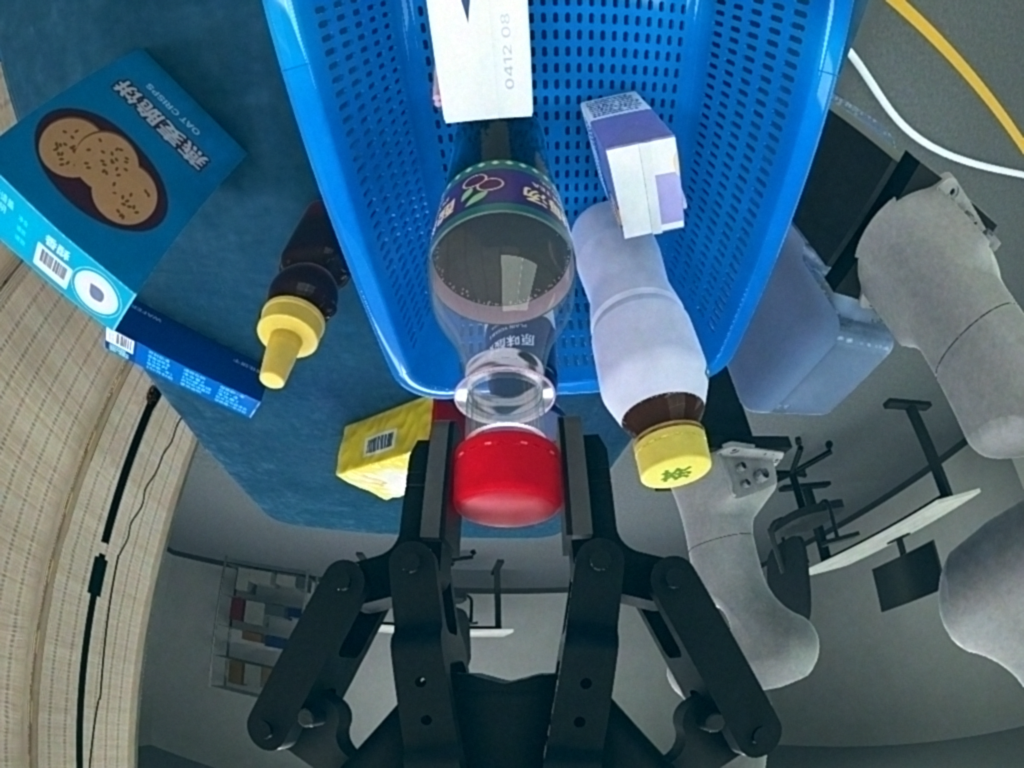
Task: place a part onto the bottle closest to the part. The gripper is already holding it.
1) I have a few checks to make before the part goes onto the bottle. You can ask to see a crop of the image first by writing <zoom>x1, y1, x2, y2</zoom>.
<zoom>430, 360, 580, 510</zoom>
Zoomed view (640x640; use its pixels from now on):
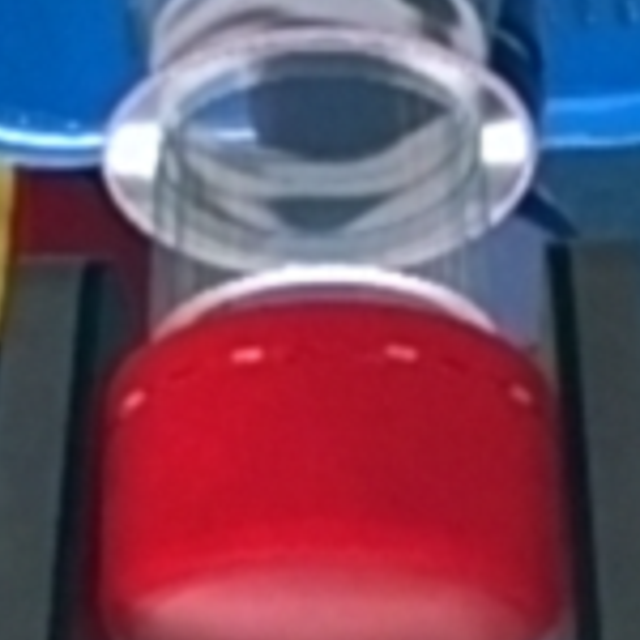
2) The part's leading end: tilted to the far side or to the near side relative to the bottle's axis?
far side
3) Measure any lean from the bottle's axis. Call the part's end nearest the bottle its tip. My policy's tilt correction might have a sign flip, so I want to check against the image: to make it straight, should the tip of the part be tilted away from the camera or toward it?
The tip should be tilted toward the camera.
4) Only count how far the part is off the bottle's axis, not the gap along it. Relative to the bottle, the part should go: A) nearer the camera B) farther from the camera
B
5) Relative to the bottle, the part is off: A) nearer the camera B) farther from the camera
A
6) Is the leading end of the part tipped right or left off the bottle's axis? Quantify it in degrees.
right, 1 degree
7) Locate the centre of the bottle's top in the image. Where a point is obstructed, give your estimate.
(324, 357)
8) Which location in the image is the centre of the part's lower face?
(330, 414)
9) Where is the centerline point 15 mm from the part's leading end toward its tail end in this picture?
(331, 617)
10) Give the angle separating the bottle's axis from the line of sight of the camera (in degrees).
62 degrees
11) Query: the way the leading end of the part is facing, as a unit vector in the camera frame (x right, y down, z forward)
[-0.01, -0.79, 0.62]
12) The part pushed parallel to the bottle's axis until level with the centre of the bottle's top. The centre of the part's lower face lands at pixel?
(328, 337)
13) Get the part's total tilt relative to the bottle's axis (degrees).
2 degrees
